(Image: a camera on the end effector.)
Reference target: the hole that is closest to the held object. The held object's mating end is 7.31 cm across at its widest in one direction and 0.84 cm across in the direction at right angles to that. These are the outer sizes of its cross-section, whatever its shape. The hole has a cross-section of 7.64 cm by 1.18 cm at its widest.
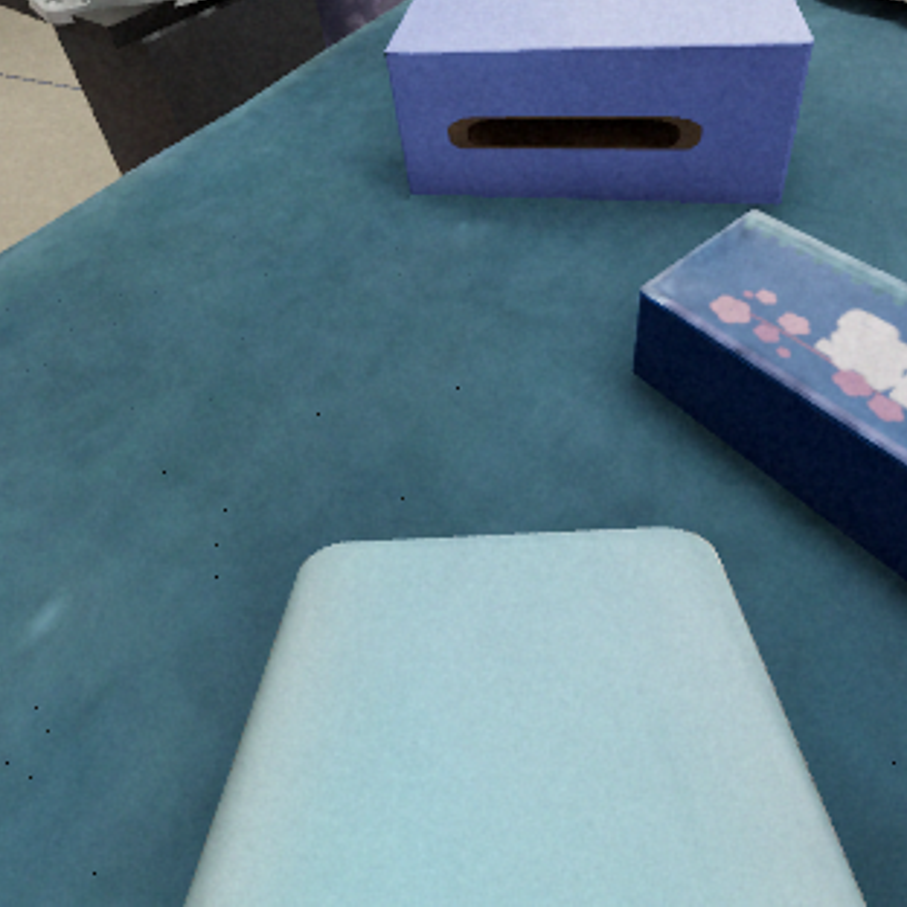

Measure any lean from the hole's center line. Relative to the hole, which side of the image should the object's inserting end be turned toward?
Right
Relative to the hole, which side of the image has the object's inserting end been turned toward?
Left
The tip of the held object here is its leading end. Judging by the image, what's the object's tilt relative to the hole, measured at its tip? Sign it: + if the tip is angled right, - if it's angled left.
-7°
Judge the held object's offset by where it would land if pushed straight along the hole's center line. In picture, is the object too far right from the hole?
No
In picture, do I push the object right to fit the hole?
Yes
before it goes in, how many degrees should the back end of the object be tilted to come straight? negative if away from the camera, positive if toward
-24°
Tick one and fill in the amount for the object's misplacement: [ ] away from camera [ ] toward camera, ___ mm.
Toward camera, 14.1 mm
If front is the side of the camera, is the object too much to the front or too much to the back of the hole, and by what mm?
Too much to the front, 14.1 mm.
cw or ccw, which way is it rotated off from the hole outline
ccw
